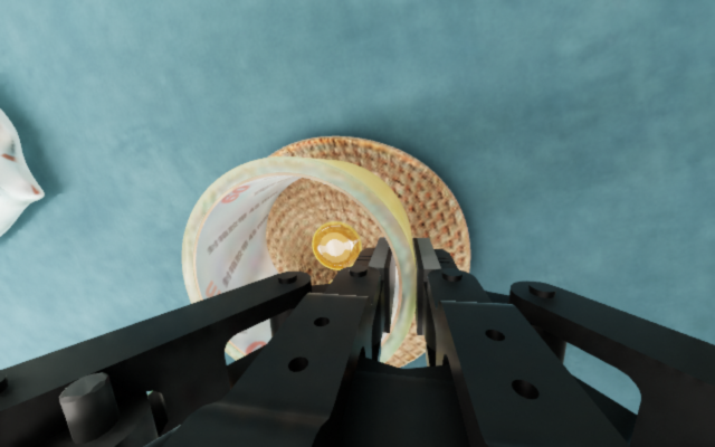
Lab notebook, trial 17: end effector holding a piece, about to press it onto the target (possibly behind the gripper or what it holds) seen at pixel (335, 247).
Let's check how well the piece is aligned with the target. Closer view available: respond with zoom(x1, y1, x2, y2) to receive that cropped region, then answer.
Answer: zoom(200, 70, 470, 340)
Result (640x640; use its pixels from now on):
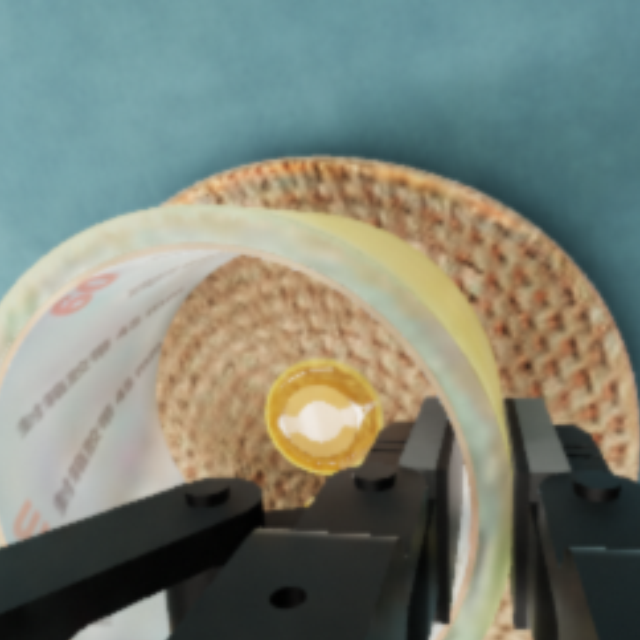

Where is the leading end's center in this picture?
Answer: [308, 408]

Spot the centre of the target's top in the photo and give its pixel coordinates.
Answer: [319, 421]

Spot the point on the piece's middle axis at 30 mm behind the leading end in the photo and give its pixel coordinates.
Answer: [265, 454]

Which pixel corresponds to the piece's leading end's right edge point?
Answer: [501, 418]

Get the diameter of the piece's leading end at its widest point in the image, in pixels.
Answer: 380 px

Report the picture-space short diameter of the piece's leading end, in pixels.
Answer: 352 px

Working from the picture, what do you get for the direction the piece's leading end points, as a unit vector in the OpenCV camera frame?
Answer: [0.17, -0.22, 0.96]

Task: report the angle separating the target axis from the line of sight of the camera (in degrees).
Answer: 23.6°

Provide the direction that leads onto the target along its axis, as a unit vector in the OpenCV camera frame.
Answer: [0.17, -0.22, 0.96]

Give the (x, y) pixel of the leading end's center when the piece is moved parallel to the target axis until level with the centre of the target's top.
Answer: [315, 400]

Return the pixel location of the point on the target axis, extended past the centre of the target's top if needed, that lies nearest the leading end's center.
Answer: [313, 429]

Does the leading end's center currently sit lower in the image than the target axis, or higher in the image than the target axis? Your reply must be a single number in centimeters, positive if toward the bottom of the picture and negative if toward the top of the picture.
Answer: -0.5

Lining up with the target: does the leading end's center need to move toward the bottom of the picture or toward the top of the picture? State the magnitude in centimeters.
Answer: down, 0.5 cm
